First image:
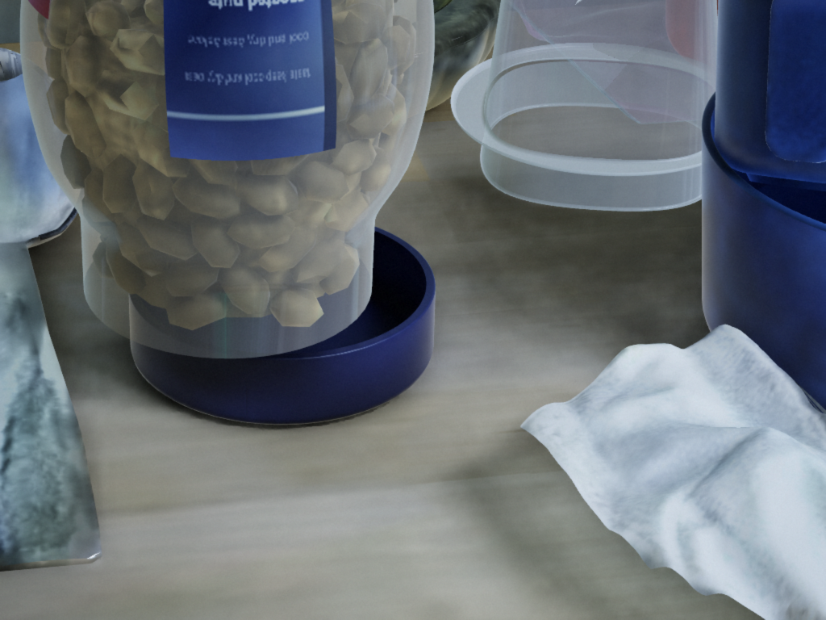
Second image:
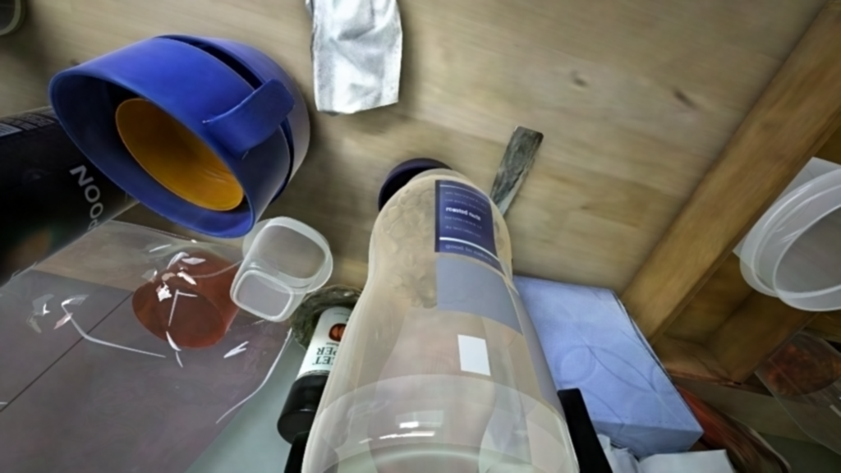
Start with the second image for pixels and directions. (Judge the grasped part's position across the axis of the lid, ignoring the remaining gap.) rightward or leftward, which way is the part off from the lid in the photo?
rightward
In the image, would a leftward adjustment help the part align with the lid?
Yes
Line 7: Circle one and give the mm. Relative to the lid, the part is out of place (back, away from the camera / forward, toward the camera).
Forward, toward the camera, 1.3 mm
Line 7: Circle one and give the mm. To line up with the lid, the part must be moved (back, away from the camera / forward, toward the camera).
Back, away from the camera, 1.3 mm
